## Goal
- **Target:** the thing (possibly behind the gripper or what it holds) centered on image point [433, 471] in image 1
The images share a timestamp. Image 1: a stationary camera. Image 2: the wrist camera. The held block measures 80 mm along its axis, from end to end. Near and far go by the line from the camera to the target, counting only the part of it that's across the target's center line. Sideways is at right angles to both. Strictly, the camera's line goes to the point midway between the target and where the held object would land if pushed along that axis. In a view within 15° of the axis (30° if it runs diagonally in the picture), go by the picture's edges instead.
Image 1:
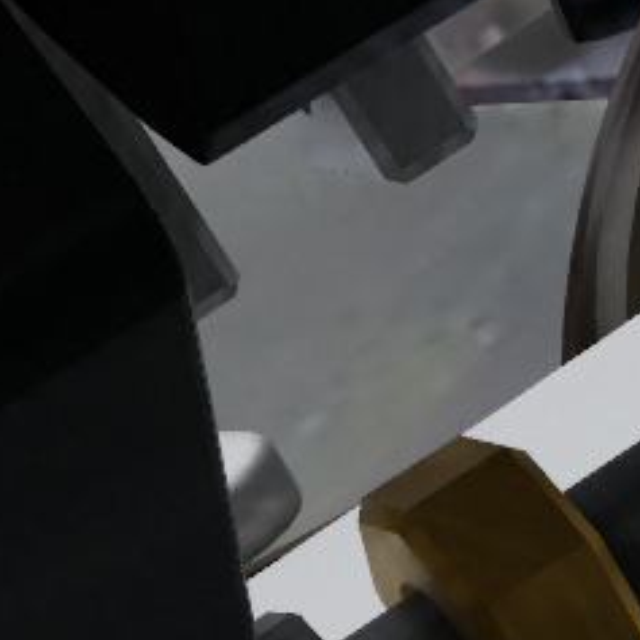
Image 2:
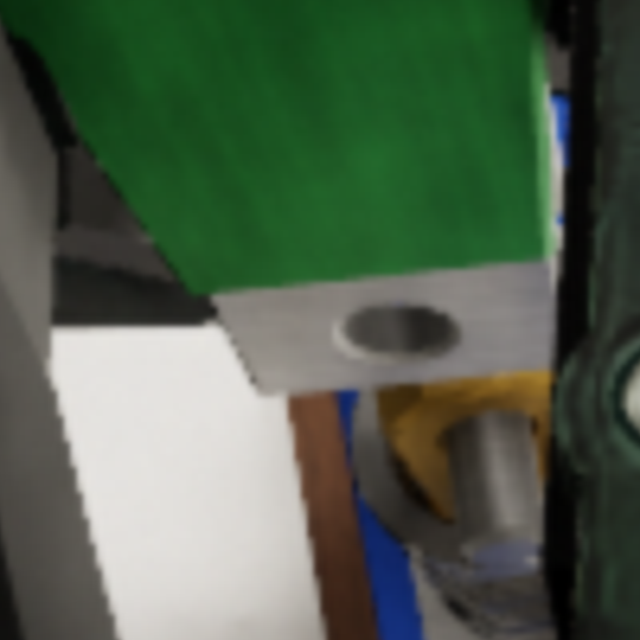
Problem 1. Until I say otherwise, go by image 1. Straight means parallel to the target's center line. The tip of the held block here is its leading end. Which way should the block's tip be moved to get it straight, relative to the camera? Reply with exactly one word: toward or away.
away

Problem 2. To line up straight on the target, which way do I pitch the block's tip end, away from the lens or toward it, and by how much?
Away from the lens, 4.6°

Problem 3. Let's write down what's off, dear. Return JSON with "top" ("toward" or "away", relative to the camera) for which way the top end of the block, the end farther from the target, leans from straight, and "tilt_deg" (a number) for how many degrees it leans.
{"top": "away", "tilt_deg": 4.6}

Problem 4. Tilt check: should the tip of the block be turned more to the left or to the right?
left
